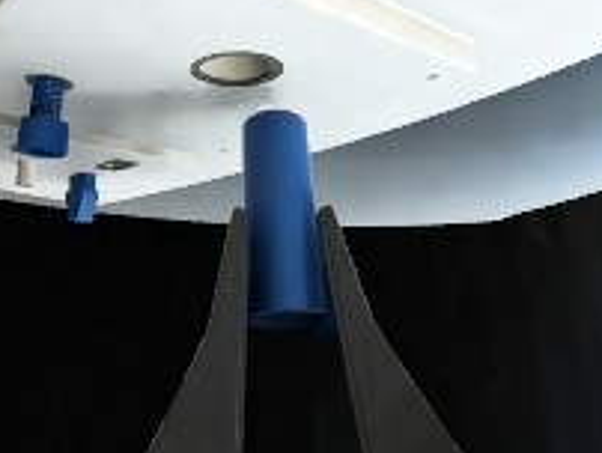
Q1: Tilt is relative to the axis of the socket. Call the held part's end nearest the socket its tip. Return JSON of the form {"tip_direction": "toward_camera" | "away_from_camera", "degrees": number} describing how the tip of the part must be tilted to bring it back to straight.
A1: {"tip_direction": "toward_camera", "degrees": 18.3}
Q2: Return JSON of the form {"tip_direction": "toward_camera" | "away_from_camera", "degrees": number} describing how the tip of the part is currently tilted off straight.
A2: {"tip_direction": "away_from_camera", "degrees": 18.3}
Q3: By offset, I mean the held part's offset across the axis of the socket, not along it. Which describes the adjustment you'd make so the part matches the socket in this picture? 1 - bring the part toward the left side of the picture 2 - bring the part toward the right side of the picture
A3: 1
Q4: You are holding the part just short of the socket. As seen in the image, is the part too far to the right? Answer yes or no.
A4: Yes
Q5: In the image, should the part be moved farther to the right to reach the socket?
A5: No
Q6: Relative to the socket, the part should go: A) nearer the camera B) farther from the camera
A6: A
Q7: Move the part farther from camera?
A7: No
